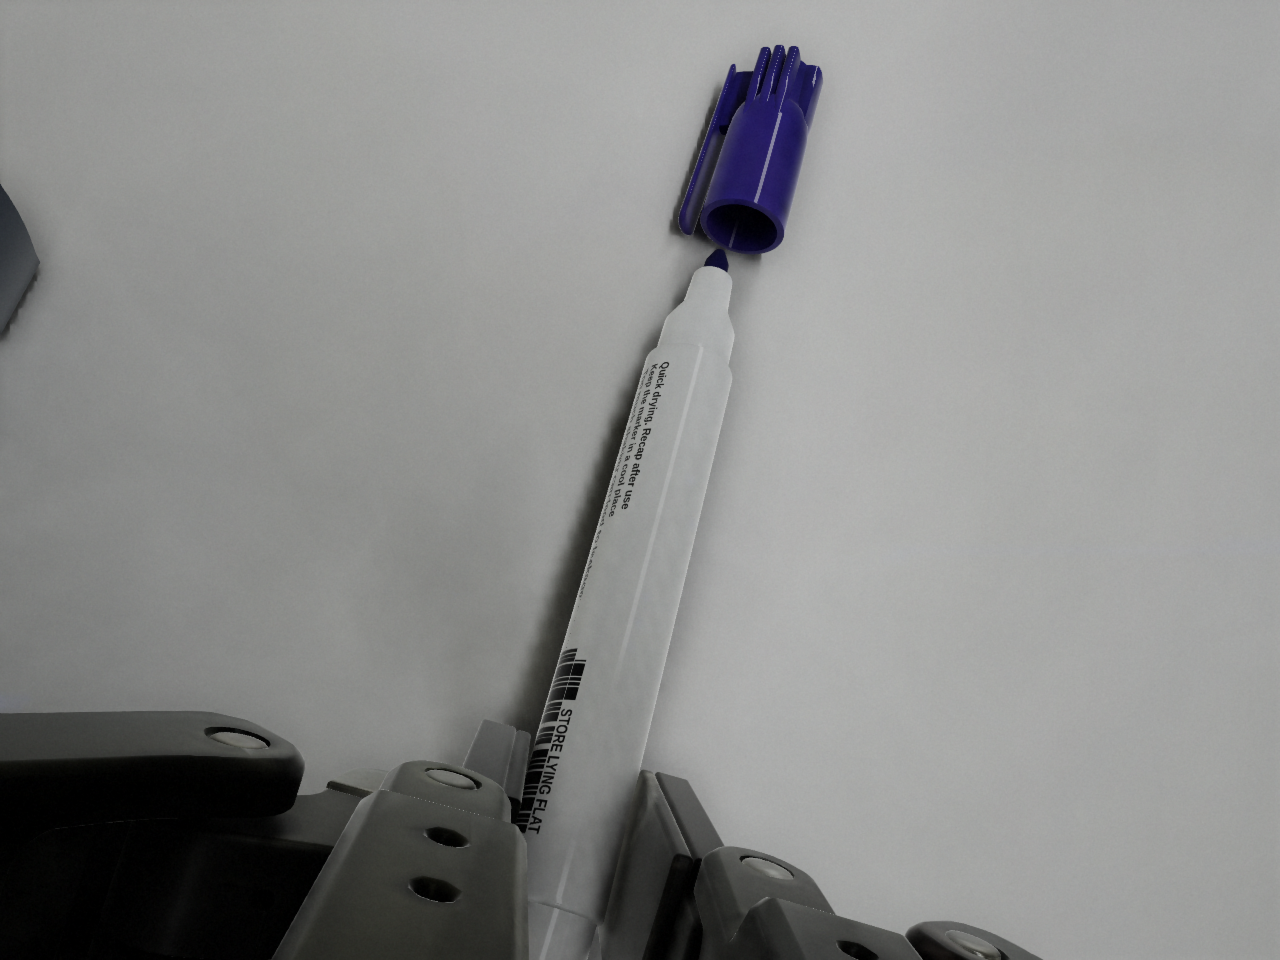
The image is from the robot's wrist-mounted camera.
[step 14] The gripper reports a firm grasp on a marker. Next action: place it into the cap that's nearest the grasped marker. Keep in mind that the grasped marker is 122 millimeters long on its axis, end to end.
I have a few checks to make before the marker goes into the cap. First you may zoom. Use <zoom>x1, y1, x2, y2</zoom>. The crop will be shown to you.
<zoom>600, 170, 860, 430</zoom>
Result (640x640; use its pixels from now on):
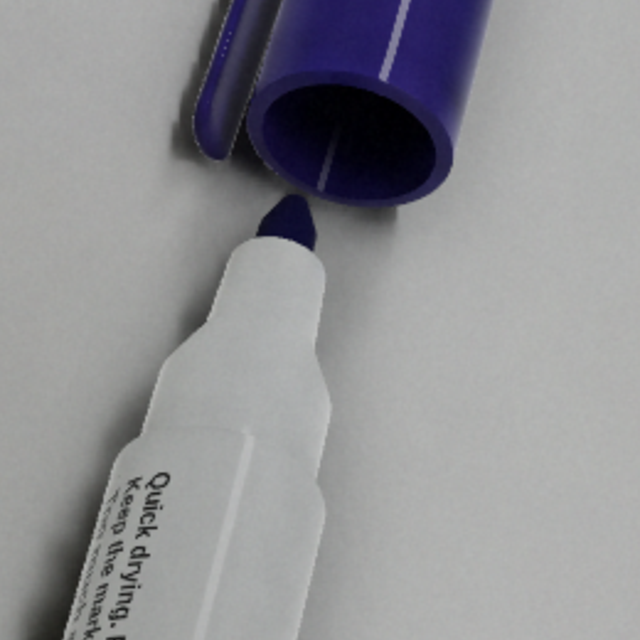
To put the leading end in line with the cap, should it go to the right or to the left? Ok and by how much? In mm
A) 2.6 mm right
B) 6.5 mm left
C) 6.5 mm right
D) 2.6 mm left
A
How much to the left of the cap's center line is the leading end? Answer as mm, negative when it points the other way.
2.6
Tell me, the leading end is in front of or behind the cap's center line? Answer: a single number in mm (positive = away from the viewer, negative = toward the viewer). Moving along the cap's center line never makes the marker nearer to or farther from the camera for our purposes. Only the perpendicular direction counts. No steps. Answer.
2.5
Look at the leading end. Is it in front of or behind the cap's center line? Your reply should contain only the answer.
behind
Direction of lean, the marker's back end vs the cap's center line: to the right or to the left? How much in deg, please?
1 deg right
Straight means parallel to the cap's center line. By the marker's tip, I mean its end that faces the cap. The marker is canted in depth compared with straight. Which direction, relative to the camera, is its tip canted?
Away from the camera
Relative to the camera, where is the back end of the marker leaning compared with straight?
Toward the camera
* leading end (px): (296,198)
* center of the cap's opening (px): (348,143)
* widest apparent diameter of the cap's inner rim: 179 px
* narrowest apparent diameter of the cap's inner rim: 110 px
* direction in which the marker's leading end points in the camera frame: [0.23, -0.83, 0.50]
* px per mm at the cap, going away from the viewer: 8.3
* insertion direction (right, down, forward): [0.27, -0.89, 0.36]
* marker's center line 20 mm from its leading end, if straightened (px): (230,424)
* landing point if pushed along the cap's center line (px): (309,154)
